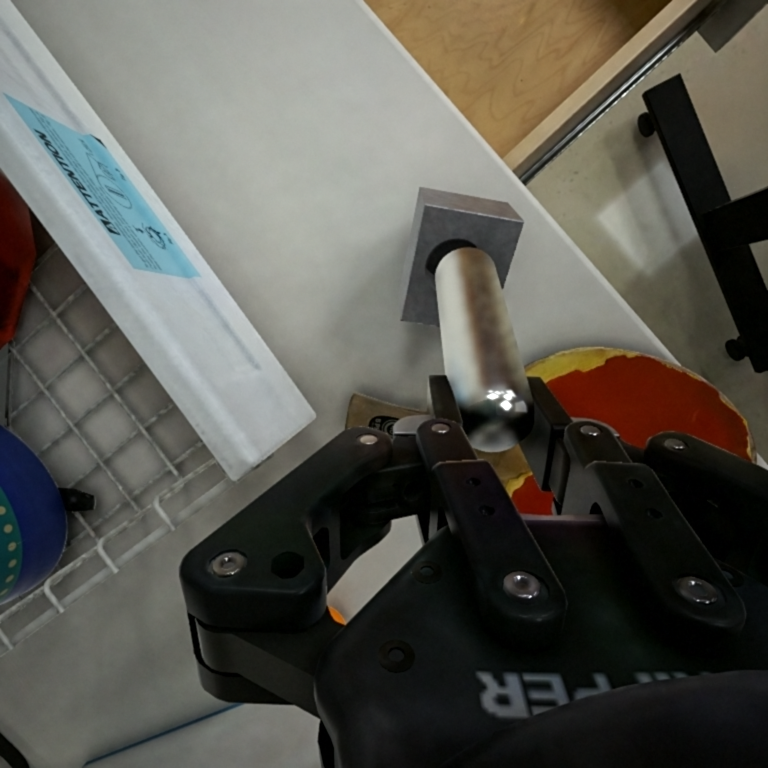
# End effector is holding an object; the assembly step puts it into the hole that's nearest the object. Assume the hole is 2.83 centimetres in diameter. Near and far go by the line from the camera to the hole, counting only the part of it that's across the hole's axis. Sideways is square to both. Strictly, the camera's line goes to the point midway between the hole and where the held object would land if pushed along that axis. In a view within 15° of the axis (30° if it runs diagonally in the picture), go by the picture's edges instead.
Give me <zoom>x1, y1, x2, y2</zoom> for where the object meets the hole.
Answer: <zoom>310, 150, 600, 440</zoom>
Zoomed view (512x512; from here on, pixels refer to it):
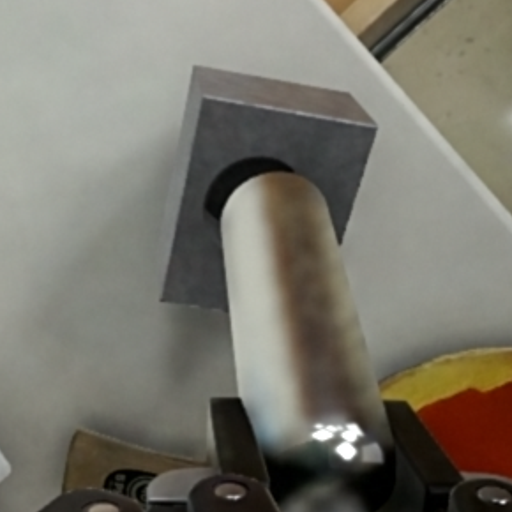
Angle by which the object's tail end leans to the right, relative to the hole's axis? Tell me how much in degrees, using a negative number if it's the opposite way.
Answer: -5
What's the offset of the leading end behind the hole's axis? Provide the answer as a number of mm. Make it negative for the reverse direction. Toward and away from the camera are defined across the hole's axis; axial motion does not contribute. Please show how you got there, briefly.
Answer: Leading end at [273, 217], hole at [255, 208]
Gap along the axis ≈ 20.8 mm
Pushed straight in, it lands at [263, 189]
Its miss has a component of 14.8 px toward the viewer
Scale that way ≈ 3.55 px/mm
Offset = 14.8 / 3.55 = 4.2 mm
Final answer: -4.2
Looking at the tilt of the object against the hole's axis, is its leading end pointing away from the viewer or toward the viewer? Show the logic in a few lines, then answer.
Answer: If it were straight, the object would be seen about 22° from end-on
It's seen about 31° from end-on
Its tail end leans 31 - 22 = 9° away from the viewer, so its leading end points toward the viewer
Final answer: toward
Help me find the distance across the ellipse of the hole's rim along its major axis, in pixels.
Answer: 108 px
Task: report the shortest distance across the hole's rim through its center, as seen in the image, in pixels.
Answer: 99 px
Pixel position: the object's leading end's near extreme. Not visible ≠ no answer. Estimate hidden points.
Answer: [257, 173]
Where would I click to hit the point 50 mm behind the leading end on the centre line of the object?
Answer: [298, 345]
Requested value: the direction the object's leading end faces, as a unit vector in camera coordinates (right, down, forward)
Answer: [0.02, -0.68, 0.73]
